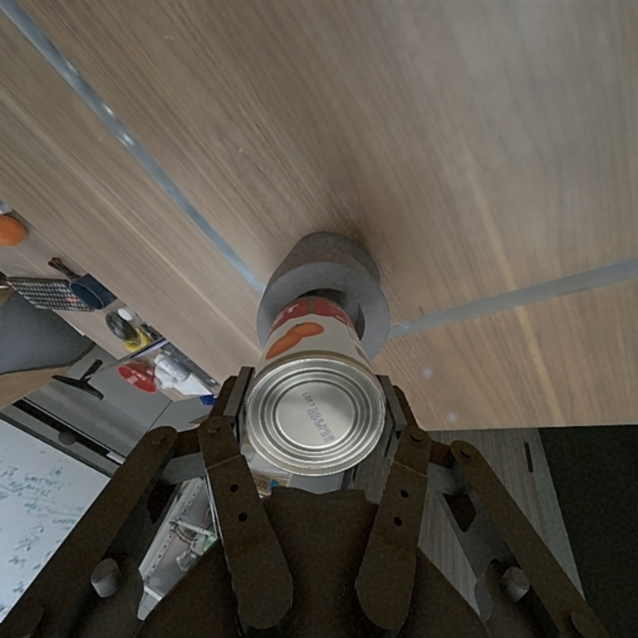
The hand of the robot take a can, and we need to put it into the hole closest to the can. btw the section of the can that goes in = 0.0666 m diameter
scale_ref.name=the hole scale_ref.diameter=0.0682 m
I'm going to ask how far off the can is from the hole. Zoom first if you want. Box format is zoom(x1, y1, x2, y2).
zoom(190, 240, 450, 500)
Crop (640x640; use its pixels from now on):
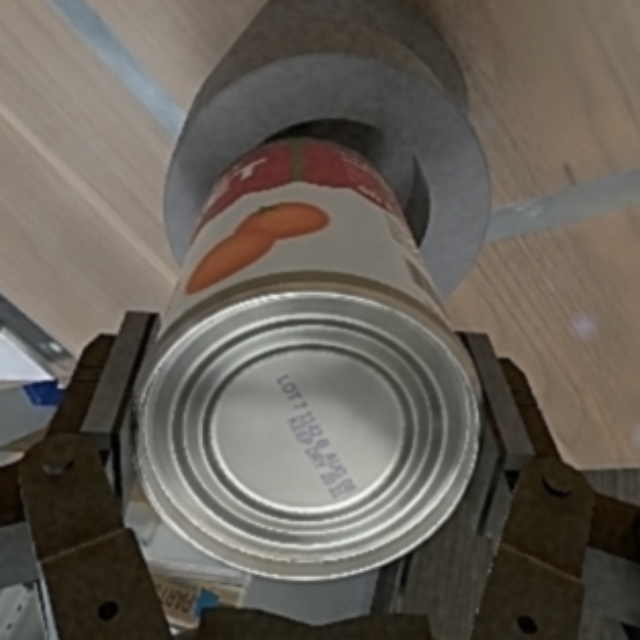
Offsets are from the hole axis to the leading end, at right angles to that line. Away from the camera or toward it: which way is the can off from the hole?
away
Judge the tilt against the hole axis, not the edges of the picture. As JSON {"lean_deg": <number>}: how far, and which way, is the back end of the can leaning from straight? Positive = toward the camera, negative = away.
{"lean_deg": 7}
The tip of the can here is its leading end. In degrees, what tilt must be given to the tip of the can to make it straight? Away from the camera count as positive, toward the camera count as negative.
-7°
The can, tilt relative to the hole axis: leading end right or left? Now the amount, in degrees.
0°
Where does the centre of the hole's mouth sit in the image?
(329, 216)
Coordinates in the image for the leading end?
(301, 236)
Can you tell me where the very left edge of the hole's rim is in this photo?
(226, 226)
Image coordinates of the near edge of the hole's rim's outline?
(320, 118)
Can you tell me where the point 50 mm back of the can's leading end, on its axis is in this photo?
(304, 310)
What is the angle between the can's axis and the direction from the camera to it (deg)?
23°
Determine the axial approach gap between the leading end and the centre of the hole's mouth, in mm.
5.0 mm
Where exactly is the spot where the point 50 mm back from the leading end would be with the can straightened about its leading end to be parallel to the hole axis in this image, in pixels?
(307, 329)
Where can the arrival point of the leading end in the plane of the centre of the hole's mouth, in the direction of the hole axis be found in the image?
(301, 228)
